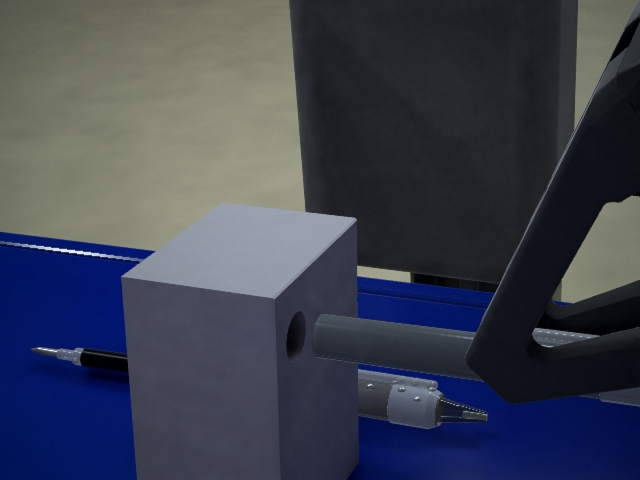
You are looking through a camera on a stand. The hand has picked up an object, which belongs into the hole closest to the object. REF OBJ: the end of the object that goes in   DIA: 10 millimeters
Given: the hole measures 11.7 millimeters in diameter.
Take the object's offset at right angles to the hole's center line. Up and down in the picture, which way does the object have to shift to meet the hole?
Down

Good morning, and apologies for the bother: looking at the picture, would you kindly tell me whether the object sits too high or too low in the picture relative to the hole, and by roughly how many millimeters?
Too high, by 1 mm

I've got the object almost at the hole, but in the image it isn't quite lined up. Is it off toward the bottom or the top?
top

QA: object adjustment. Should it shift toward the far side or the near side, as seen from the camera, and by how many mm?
Far side, 1 mm
